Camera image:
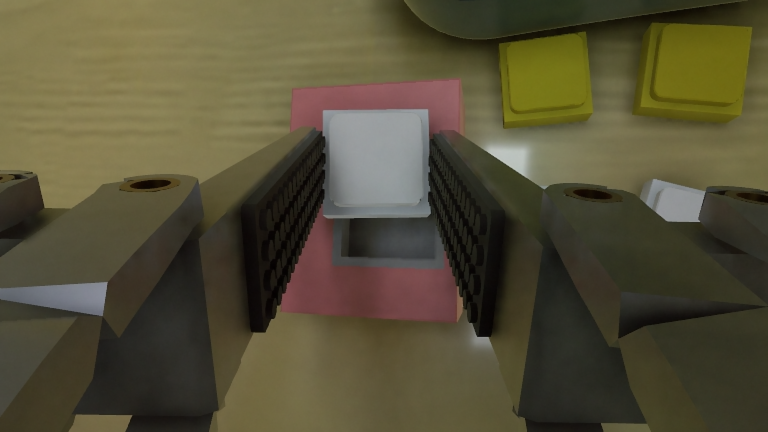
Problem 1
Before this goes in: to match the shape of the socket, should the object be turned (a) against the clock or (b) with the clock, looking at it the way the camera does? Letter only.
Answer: b

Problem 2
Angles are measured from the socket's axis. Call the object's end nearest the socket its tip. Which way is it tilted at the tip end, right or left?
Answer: left

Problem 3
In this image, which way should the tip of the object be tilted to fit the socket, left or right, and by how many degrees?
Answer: Right, 13 degrees

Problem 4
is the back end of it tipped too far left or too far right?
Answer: right

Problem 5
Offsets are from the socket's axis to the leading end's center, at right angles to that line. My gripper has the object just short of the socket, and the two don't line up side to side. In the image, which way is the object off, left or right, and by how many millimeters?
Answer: Left, 0.6 mm

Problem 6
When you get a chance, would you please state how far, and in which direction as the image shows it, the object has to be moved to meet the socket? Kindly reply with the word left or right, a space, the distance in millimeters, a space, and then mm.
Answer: right 0.6 mm

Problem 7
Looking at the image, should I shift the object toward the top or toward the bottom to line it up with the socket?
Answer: Shift it toward the bottom of the image.
